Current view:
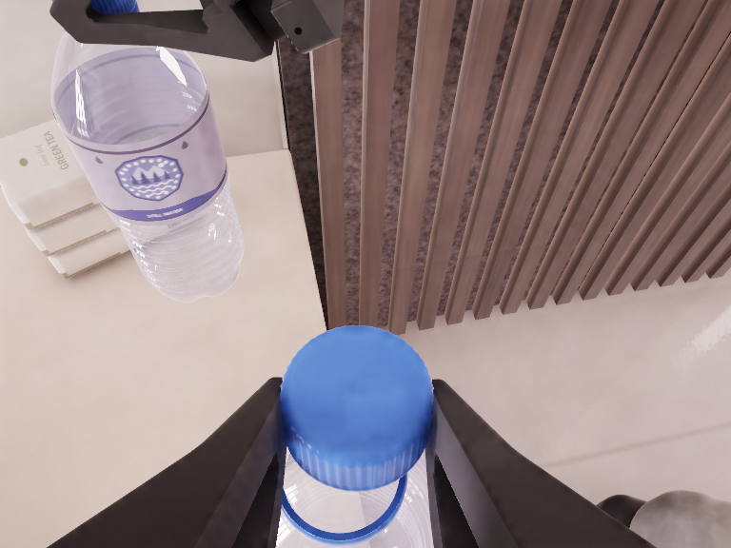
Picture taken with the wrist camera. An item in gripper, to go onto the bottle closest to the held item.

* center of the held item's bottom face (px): (356, 417)
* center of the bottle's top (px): (340, 455)
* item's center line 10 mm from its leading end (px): (357, 394)
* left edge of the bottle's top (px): (276, 456)
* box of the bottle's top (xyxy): [277, 396, 401, 521]
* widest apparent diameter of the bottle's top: 128 px
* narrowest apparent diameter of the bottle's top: 124 px
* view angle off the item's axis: 24°
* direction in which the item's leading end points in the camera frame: [-0.02, 0.61, 0.79]
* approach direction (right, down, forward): [-0.02, 0.56, 0.83]
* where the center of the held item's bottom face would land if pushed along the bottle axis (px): (356, 427)
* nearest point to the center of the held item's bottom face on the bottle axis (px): (339, 446)
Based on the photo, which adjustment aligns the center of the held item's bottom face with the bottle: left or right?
left
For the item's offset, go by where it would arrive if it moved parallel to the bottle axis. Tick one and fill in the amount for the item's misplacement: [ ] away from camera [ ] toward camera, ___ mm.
Away from camera, 5.8 mm
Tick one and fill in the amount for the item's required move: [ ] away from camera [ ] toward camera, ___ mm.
Toward camera, 5.8 mm
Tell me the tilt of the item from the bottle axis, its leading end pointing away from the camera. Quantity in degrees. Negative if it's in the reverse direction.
-4
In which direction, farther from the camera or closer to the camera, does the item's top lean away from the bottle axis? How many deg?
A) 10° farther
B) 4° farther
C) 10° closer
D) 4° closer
B
